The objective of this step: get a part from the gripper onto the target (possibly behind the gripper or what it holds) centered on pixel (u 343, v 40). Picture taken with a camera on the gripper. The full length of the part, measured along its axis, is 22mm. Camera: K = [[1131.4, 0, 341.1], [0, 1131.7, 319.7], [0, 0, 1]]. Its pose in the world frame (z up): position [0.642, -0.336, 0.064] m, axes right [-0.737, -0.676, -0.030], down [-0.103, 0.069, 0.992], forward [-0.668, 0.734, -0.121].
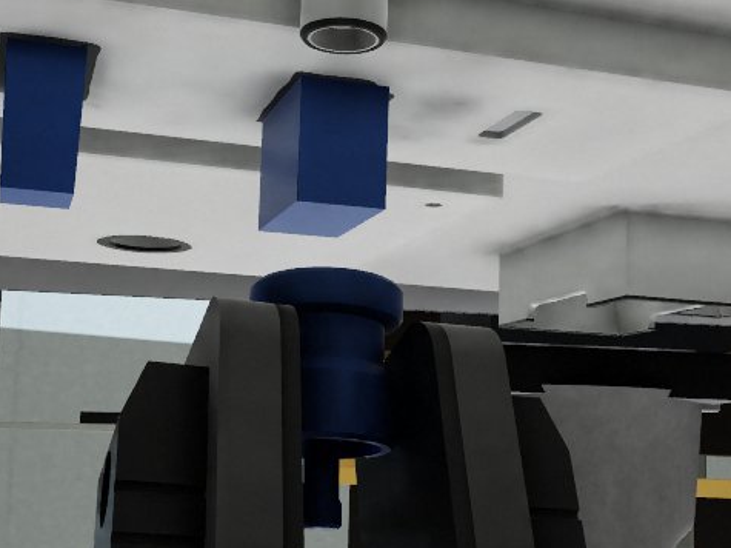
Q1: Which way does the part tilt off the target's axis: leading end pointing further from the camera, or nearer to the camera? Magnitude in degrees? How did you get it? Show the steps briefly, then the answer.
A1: If it were straight, the part would be seen about 82° from end-on
It's seen about 73° from end-on
Its rear end leans 82 - 73 = 9° nearer to the camera, so its leading end points further from the camera
Final answer: further, 9 deg
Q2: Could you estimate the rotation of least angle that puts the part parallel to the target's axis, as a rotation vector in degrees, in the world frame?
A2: [-7, -6, 0]
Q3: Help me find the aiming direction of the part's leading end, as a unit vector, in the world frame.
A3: [-0.10, 0.12, -0.99]
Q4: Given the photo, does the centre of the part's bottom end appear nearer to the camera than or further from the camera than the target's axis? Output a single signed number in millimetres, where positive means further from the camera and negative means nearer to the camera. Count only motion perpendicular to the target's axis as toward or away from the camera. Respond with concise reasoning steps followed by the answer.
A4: Leading end at (326, 289), target at (343, 40)
Gap along the axis ≈ 24.2 mm
Pushed straight on, it lands at (334, 40)
Its miss has a component of 0.7 px further from the camera
Scale that way ≈ 3.82 px/mm
Offset = 0.7 / 3.82 = 0.2 mm
Final answer: 0.2
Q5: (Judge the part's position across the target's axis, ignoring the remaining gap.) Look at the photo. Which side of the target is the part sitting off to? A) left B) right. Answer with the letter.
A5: A
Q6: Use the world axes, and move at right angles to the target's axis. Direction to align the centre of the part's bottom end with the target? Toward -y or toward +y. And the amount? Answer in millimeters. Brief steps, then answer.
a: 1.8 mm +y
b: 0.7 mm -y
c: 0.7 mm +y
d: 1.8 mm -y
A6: Move to the right ≈ 0.8 mm, along [-0.75, -0.67, 0.00]
Move further from the camera ≈ -0.2 mm, along [-0.67, 0.75, 0.00]
y: 0.8 × -0.67 + -0.2 × 0.75 = -0.7 mm
Final answer: b
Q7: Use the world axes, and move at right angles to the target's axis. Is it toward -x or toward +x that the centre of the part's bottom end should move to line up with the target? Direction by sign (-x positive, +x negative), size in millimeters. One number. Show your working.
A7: Move to the right ≈ 0.8 mm, along [-0.75, -0.67, 0.00]
Move further from the camera ≈ -0.2 mm, along [-0.67, 0.75, 0.00]
x: 0.8 × -0.75 + -0.2 × -0.67 = -0.5 mm
Final answer: 0.5
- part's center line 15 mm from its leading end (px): (322, 449)
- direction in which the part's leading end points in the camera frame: [0.02, -0.96, 0.27]
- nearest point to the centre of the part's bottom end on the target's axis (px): (335, 289)
